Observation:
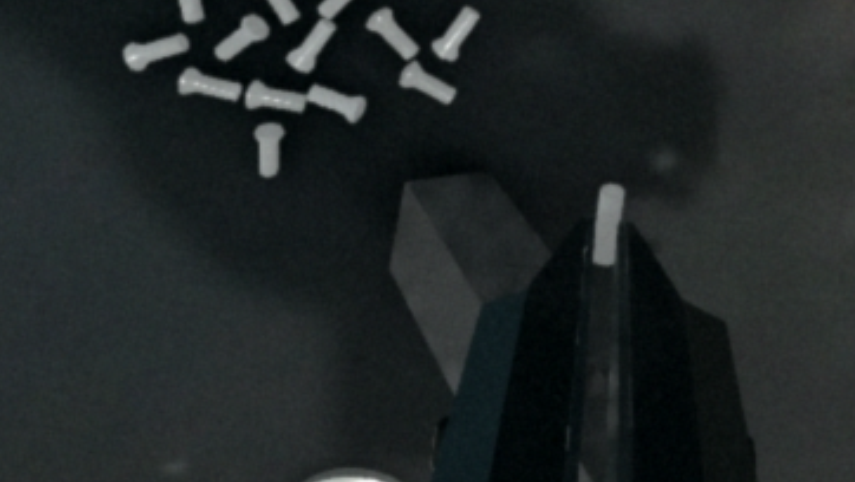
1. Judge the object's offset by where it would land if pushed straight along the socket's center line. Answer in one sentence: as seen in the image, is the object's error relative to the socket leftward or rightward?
Its error is leftward.

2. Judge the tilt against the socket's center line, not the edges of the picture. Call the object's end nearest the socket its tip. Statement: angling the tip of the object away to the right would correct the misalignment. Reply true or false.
false

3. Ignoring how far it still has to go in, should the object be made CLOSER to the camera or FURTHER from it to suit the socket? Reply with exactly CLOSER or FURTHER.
FURTHER
